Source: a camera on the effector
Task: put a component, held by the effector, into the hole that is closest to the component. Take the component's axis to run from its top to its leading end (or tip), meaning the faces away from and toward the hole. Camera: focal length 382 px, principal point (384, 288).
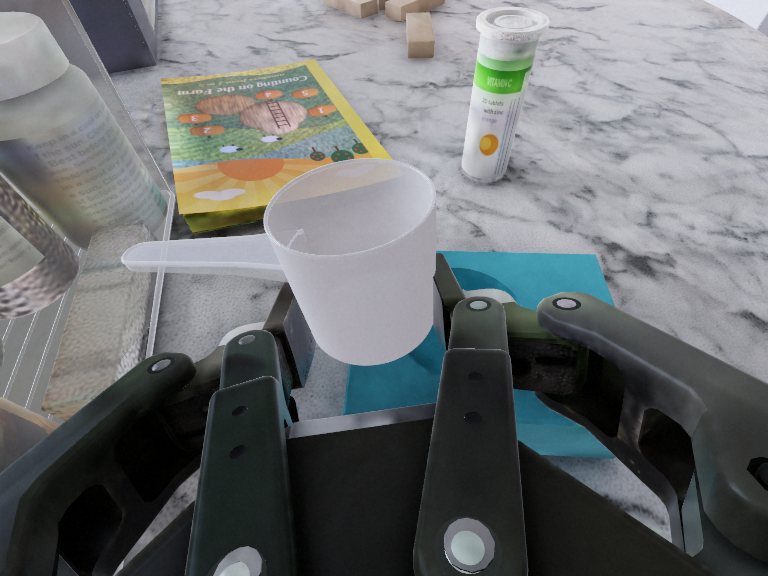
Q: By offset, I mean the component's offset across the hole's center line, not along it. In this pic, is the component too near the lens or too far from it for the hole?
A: Too near

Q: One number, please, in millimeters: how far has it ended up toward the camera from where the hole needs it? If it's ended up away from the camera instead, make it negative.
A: +5.6 mm

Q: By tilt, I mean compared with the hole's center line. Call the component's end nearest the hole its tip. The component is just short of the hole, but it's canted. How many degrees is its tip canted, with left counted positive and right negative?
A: -6°

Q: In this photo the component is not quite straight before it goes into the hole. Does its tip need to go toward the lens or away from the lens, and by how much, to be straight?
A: Away from the lens, 6°

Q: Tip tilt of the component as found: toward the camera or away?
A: As found, the tip is tilted 6° toward the camera.

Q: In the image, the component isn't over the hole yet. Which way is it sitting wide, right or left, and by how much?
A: Left, 31.5 mm
